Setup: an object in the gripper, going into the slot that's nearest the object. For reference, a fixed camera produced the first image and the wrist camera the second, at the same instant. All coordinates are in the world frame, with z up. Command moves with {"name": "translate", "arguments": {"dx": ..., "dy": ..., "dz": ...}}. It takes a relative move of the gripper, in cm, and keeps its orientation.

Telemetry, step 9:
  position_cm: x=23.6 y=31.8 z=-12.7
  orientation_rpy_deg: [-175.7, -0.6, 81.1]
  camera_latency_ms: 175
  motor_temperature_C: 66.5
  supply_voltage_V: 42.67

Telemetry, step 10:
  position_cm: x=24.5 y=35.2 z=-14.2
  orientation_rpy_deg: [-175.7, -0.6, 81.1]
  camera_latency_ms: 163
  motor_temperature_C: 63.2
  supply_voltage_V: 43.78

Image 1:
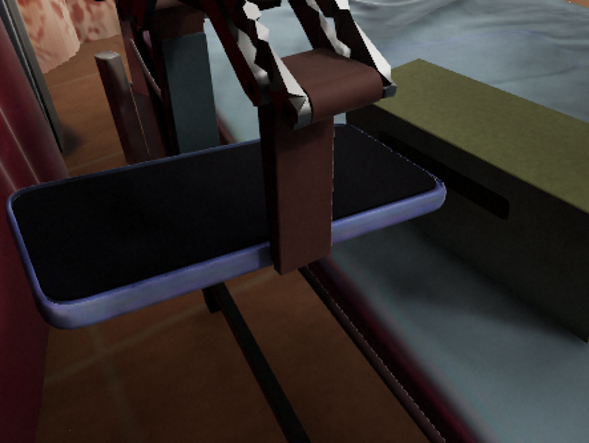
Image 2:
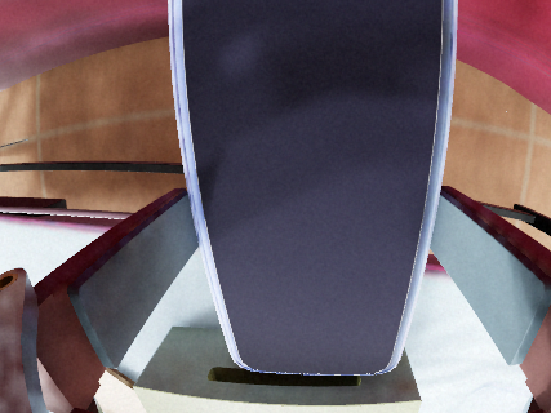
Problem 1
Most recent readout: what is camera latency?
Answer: 163 ms
